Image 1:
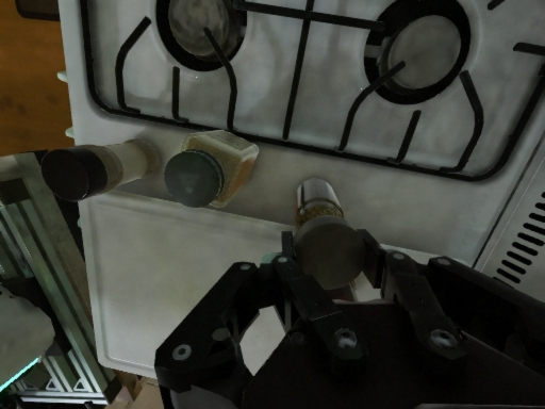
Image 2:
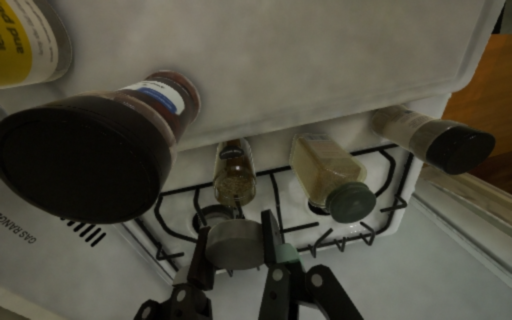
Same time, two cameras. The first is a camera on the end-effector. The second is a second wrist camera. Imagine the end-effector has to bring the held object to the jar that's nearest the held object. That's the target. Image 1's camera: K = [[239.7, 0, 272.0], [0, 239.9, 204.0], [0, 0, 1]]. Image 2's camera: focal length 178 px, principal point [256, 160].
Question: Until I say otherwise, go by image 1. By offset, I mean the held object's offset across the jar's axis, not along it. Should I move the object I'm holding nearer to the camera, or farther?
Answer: I should move it farther.

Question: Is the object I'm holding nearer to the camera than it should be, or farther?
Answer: It's nearer than it should be.

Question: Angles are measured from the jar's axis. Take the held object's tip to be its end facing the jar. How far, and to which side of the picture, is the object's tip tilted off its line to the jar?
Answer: 7° to the left

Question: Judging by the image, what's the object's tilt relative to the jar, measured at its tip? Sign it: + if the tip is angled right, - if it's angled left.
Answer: -7°

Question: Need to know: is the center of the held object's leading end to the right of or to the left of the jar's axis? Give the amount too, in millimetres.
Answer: right, 1 mm
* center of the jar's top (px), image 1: [320, 226]
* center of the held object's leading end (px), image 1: [325, 247]
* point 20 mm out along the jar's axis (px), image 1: [322, 237]
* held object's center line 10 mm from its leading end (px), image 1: [328, 255]
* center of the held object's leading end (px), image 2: [239, 237]
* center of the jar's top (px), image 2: [235, 192]
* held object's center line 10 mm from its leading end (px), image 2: [238, 250]
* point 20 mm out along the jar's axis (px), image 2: [235, 208]
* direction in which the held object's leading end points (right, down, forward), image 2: [-0.04, -0.59, 0.81]
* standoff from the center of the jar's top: 44 mm
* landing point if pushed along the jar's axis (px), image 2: [237, 196]
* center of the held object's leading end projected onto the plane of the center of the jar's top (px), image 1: [320, 221]

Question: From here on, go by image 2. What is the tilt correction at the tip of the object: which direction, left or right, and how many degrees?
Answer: Left, 5°

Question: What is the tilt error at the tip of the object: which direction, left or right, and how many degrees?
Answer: Right, 5°

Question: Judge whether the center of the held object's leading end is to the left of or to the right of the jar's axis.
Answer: right

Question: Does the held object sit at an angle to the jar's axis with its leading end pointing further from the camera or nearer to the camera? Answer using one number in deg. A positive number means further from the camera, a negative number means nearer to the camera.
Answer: -5

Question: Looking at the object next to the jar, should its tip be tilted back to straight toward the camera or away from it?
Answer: Its tip should be tilted back away from the camera.
